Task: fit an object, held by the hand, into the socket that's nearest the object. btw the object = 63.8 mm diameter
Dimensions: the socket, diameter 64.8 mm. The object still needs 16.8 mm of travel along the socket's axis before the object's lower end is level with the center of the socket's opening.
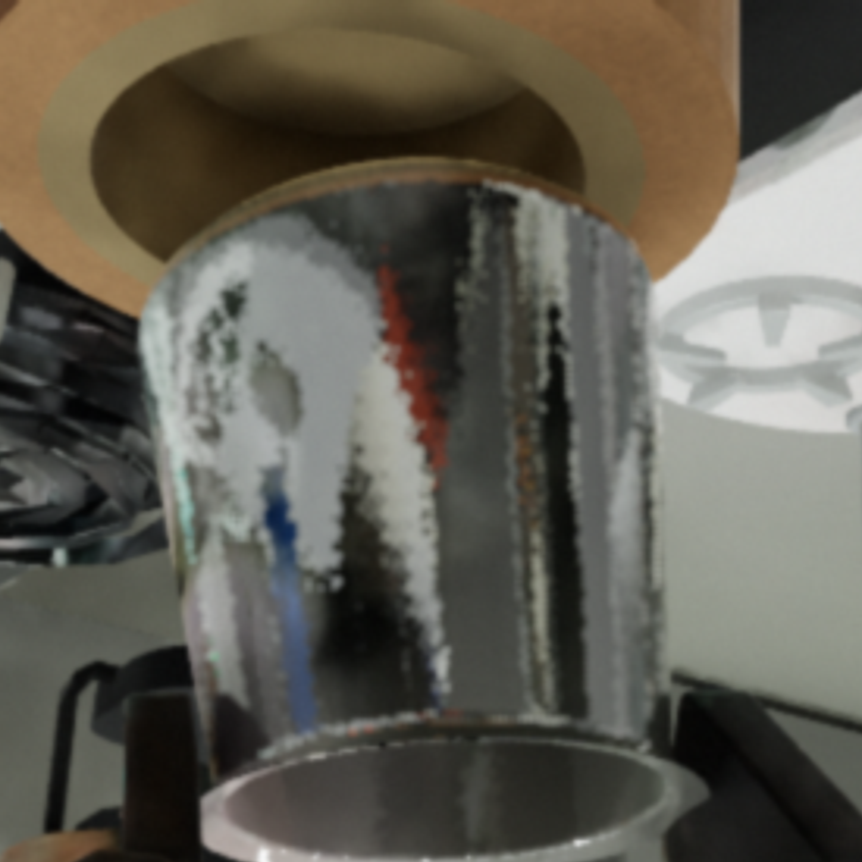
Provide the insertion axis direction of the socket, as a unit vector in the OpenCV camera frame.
[0.13, -0.94, 0.32]
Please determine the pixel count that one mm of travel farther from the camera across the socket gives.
4.3
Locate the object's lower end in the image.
[385, 301]
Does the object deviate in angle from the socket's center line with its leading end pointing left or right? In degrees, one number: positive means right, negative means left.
-8
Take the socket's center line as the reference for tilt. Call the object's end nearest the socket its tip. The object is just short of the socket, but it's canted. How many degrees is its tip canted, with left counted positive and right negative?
+8°
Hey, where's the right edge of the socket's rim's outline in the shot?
[581, 205]
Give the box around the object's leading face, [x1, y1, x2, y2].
[160, 149, 621, 417]
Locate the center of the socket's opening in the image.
[330, 190]
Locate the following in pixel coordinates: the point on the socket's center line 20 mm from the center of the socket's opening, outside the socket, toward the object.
[317, 324]
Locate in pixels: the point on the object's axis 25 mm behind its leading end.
[399, 472]
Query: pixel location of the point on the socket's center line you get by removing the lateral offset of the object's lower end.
[319, 302]
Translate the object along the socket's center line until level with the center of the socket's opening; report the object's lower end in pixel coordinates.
[395, 188]
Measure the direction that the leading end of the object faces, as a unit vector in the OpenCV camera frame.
[0.01, -0.90, 0.43]
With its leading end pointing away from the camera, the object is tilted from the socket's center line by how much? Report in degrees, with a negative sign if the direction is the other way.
6
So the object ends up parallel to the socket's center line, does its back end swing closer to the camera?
No
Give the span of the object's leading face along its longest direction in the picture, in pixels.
467
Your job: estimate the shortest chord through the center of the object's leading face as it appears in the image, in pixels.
265
